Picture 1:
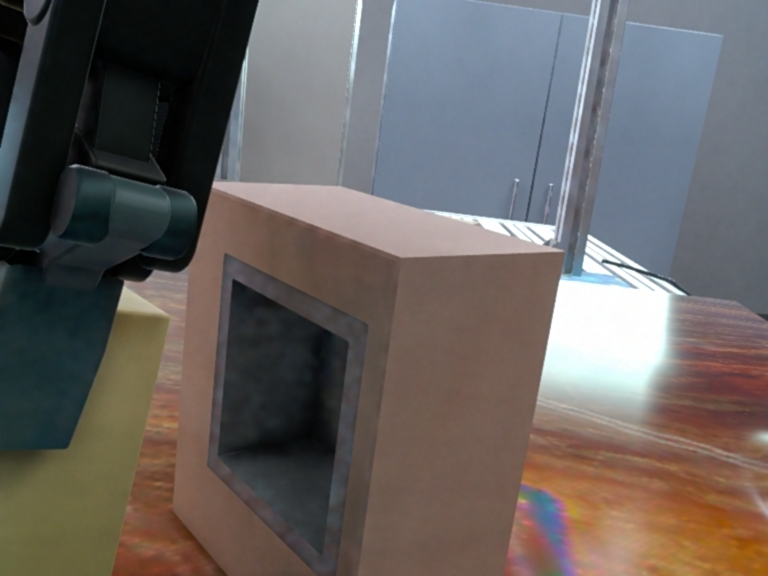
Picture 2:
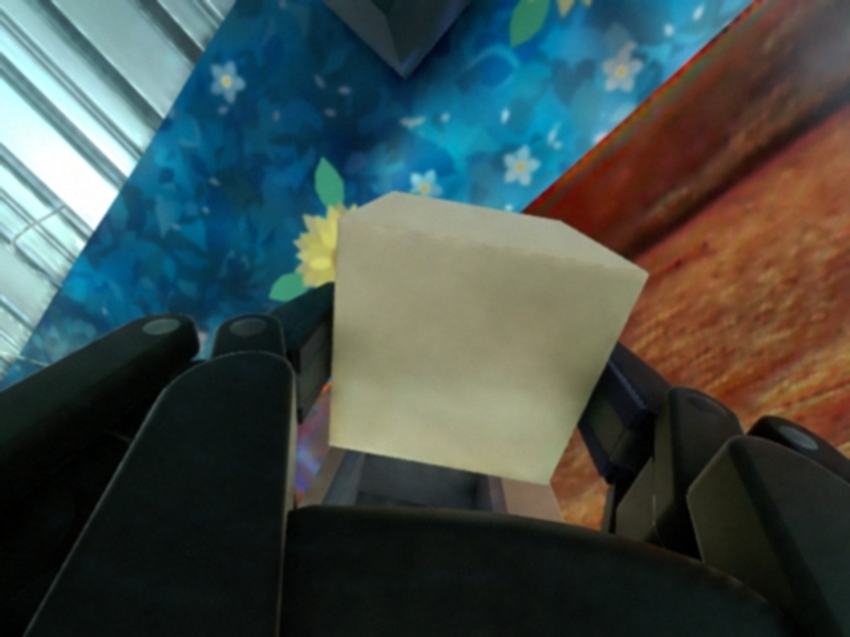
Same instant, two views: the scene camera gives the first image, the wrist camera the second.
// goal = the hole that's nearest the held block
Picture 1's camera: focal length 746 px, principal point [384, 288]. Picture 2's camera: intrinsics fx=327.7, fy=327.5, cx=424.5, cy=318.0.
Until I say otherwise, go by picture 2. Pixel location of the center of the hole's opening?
[421, 491]
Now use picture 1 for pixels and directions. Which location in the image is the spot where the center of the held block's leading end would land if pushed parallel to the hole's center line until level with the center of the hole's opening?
[280, 373]
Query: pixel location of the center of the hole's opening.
[274, 407]
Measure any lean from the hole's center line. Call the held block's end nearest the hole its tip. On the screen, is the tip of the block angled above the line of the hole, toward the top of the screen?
No
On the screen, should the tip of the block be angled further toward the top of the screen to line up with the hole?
Yes
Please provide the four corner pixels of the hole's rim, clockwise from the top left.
[232, 277], [349, 341], [322, 557], [217, 457]
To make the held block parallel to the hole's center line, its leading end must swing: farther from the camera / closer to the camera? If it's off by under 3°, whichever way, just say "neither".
Closer
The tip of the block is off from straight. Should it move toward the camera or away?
toward
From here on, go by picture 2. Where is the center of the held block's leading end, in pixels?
[442, 395]
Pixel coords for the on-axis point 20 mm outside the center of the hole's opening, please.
[430, 452]
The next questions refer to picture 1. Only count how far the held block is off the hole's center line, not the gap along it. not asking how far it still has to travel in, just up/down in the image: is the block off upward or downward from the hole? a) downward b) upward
b
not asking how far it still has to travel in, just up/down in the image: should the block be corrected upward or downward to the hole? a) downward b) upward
a
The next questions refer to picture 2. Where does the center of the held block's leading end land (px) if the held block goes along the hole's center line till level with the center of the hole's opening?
[415, 512]
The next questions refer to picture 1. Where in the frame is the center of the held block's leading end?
[90, 401]
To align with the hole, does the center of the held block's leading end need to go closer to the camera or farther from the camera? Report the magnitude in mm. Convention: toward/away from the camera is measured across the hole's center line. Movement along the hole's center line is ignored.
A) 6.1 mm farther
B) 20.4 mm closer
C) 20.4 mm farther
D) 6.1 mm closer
A
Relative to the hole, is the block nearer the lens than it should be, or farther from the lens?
Nearer
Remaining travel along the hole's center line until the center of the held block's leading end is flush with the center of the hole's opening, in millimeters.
52.1 mm
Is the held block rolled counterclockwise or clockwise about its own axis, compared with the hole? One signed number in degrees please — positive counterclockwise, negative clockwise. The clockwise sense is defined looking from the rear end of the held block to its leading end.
1
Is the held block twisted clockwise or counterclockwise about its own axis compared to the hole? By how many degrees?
Counterclockwise, 1°
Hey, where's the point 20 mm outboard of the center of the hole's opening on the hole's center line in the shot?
[209, 419]
